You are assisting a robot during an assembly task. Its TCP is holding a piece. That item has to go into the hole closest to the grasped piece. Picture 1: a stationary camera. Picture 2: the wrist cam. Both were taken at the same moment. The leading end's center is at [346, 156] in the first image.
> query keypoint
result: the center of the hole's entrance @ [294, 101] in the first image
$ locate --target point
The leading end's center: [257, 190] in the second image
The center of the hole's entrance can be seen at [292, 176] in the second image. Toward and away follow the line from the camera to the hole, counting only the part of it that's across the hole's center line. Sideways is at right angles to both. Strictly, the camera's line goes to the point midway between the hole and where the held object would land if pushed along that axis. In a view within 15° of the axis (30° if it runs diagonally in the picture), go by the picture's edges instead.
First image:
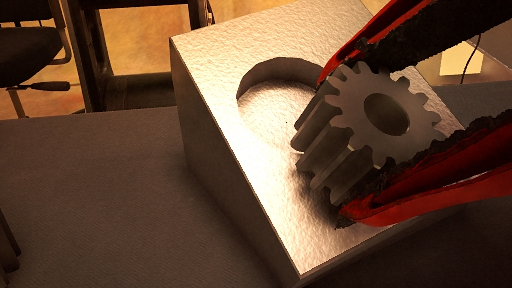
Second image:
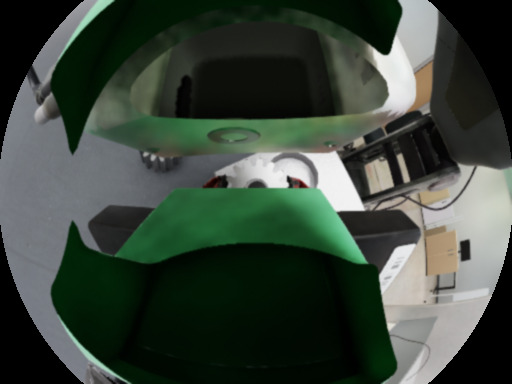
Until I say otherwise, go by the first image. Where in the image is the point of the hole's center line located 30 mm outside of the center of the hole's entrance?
[313, 49]
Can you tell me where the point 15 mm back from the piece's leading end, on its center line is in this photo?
[369, 132]
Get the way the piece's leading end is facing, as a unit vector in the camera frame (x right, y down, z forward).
[-0.32, 0.53, 0.79]
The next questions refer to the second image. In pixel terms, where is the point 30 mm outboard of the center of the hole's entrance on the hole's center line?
[297, 164]
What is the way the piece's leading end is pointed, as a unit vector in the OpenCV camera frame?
[0.02, -0.01, 1.00]
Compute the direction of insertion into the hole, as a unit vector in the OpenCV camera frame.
[0.08, 0.19, 0.98]
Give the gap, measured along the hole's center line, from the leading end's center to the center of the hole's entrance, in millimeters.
9
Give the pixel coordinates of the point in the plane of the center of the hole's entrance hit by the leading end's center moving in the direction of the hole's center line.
[257, 192]
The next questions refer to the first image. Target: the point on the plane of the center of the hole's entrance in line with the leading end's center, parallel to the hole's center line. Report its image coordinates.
[338, 167]
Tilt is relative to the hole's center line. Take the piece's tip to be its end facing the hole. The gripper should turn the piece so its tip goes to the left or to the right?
So the tip goes to the right.
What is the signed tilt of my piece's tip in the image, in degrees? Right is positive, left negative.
-8°
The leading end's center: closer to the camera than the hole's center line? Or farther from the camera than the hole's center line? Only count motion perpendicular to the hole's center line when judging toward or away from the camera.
closer
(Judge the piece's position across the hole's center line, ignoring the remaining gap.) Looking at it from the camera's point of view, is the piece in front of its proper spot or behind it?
front
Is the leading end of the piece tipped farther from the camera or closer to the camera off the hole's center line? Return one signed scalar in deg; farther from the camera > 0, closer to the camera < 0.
-9
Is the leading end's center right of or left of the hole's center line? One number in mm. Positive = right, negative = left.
26
